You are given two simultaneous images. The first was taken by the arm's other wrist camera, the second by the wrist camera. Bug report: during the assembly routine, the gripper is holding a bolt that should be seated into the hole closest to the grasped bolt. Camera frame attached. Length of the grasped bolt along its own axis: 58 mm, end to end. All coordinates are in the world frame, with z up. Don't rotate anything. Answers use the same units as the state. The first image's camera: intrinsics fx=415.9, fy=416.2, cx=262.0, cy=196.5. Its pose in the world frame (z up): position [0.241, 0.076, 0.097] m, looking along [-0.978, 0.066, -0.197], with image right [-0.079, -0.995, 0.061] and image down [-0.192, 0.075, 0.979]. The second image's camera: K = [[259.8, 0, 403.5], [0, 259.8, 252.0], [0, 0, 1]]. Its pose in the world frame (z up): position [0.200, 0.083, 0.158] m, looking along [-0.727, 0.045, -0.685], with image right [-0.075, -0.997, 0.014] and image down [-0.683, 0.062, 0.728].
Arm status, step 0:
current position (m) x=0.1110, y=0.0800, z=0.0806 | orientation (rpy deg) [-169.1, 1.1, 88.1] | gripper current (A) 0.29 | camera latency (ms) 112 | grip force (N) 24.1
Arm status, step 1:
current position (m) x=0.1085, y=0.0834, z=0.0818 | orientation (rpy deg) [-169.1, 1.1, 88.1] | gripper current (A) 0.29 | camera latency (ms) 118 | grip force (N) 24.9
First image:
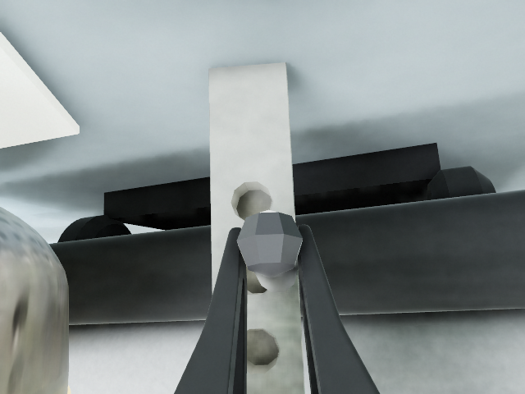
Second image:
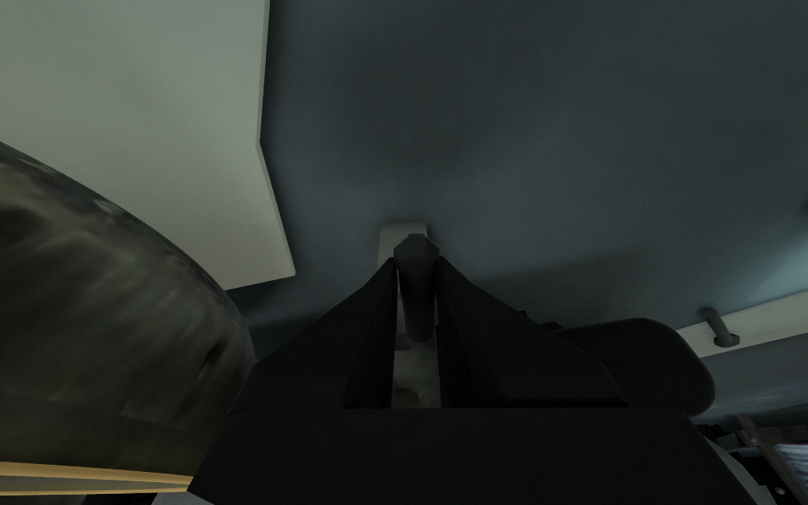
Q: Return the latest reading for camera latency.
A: 118 ms
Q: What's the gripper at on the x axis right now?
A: 0.1085 m
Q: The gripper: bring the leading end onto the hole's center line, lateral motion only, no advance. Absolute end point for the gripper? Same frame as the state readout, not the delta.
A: x=0.1085, y=0.0932, z=0.0814
